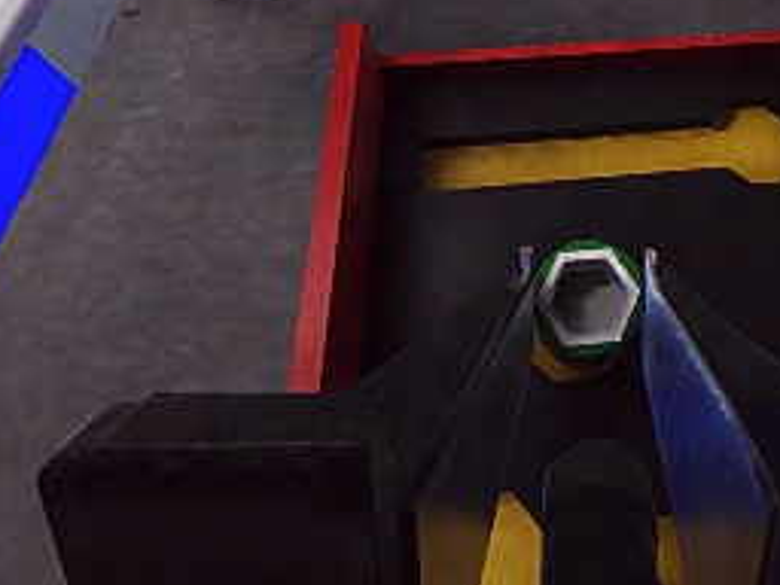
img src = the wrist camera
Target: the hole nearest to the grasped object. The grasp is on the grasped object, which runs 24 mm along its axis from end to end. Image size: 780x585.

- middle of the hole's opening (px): [572, 324]
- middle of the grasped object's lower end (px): [585, 317]
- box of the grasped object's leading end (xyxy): [537, 269, 634, 369]
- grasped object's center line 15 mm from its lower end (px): [587, 304]
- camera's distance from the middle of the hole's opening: 15.0 cm
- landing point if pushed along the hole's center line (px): [585, 324]
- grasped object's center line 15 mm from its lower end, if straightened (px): [587, 298]

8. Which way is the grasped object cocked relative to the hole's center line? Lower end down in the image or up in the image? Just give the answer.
up

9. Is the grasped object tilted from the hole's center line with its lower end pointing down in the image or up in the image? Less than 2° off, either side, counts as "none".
up
